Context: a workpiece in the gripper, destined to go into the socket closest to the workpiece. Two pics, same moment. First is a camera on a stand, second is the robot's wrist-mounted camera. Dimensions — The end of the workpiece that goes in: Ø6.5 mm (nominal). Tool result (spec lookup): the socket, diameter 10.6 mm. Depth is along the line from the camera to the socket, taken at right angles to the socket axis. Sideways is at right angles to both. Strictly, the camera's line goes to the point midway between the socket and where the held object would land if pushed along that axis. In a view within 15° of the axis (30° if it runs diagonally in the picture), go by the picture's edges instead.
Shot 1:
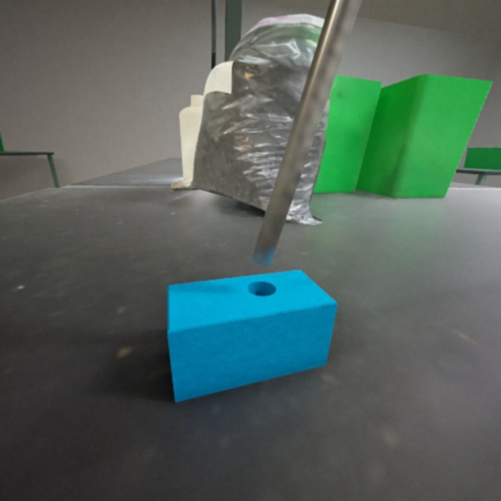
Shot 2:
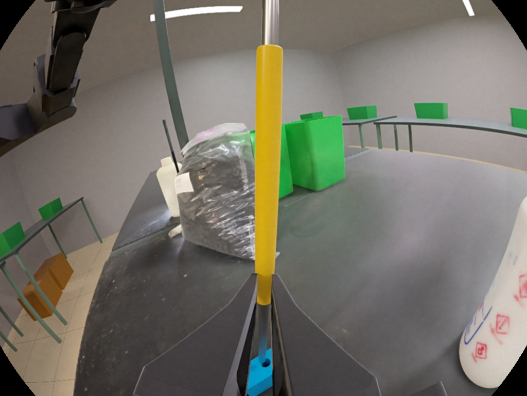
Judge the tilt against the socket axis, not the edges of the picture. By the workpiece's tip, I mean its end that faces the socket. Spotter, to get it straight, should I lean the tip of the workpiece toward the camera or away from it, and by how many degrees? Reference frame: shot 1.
Toward the camera, 4°

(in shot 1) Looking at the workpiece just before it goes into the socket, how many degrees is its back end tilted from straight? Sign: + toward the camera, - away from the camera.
+4°

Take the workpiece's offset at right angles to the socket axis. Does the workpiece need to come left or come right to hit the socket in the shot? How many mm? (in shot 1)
Right, 1 mm

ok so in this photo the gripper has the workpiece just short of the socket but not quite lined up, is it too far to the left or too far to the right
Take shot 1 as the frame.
too far to the left

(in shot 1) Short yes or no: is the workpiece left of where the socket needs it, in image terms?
Yes

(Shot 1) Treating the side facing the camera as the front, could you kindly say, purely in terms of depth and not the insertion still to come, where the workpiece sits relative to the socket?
In front of it

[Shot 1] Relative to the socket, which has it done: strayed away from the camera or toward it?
toward

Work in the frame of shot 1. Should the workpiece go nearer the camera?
No

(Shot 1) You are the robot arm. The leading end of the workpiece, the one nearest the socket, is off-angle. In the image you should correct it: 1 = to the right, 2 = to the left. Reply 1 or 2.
1
